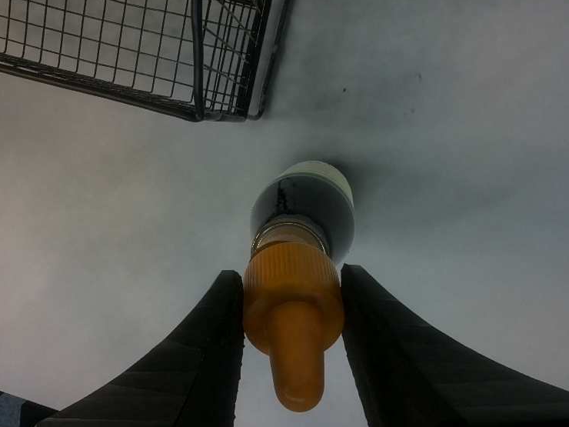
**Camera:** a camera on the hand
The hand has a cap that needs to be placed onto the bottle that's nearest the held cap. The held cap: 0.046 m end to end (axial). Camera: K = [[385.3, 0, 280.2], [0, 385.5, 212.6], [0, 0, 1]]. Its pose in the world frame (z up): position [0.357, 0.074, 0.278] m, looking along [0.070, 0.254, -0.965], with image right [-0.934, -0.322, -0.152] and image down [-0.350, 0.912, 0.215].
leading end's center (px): (290, 282)
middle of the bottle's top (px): (282, 274)
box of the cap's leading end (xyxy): [242, 241, 337, 319]
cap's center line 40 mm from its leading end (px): (299, 382)
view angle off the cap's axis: 36 degrees
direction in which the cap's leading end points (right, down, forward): [-0.03, -0.43, 0.90]
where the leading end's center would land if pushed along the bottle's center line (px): (293, 273)

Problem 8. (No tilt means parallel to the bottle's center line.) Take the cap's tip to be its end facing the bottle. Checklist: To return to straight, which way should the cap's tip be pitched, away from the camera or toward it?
The tip should be pitched 9° away from the camera.

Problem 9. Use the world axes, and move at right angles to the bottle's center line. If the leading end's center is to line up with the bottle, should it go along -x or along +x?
+x

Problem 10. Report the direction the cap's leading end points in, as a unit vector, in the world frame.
[0.24, -0.15, -0.96]

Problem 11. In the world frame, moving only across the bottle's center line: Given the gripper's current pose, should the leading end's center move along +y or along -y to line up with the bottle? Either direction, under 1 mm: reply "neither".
+y

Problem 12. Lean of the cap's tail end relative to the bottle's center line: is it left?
no

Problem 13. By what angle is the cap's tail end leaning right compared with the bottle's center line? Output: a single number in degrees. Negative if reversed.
+14

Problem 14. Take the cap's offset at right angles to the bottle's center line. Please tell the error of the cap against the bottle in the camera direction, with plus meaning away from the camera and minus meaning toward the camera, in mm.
-1.8 mm

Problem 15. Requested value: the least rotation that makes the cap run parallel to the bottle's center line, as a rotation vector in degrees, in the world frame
[9, 14, 0]

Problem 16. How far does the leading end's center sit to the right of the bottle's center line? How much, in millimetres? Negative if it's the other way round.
+3.5

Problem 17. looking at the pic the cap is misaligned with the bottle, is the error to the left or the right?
to the right
